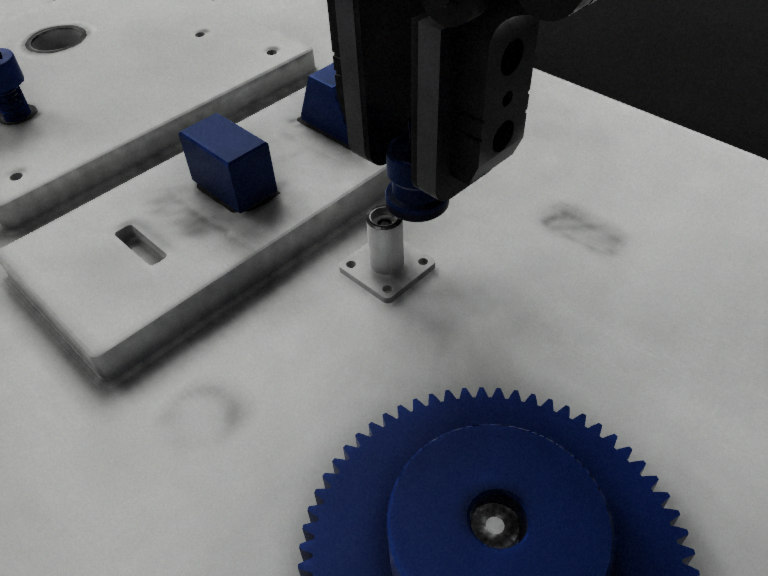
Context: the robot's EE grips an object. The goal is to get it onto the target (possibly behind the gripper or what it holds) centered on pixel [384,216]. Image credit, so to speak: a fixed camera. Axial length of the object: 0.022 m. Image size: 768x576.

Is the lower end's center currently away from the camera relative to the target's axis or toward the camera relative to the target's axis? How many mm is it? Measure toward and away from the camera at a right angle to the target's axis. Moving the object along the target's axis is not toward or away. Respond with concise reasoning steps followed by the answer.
Lower end at x=417, y=202, target at x=384, y=216
Gap along the axis ≈ 1.8 mm
Pushed straight on, it lands at x=417, y=208
Its miss has a component of 5.9 px away from the camera
Scale that way ≈ 2.84 px/mm
Offset = 5.9 / 2.84 = 2.1 mm
=> Away, 2.1 mm
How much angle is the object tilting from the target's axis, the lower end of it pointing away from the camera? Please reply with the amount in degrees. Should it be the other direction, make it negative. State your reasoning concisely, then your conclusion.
If it were straight, the object would be seen about 51° from end-on
It's seen about 51° from end-on
Its tail end leans 51 - 51 = 0°
=> 0
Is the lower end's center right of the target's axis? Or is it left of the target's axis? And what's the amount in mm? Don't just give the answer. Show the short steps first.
Lower end at x=417, y=202, target at x=384, y=216
Gap along the axis ≈ 1.8 mm
Pushed straight on, it lands at x=417, y=208
Its miss has a component of 33.2 px right
Scale that way ≈ 4.38 px/mm
Offset = 33.2 / 4.38 = 7.6 mm
=> Right, 7.6 mm
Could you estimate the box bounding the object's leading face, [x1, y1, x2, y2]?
[385, 183, 448, 223]
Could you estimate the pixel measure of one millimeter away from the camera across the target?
2.9
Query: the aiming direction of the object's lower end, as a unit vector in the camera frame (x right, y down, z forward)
[0.03, 0.69, 0.72]
